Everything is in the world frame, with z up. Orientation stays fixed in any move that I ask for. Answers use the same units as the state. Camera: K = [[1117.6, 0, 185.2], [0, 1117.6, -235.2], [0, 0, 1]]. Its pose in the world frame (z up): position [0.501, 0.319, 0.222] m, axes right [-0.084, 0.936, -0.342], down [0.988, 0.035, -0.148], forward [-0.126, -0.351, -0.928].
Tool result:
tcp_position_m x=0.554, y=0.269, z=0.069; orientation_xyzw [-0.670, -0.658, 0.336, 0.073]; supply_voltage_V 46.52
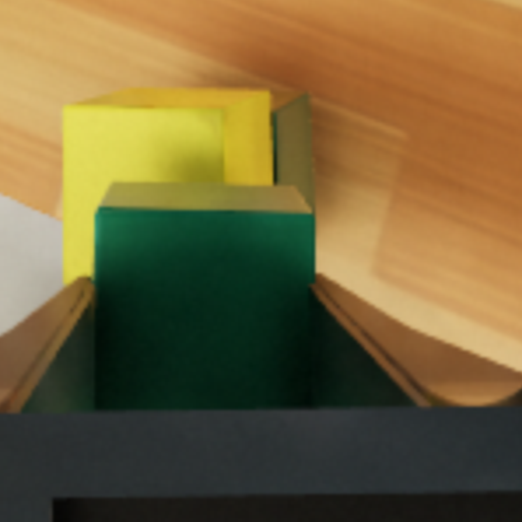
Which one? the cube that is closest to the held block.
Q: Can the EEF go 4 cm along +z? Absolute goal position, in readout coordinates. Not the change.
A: x=0.554, y=0.269, z=0.109

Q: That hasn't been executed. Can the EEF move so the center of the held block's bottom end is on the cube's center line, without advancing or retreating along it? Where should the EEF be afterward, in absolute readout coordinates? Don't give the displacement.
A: x=0.546, y=0.255, z=0.069
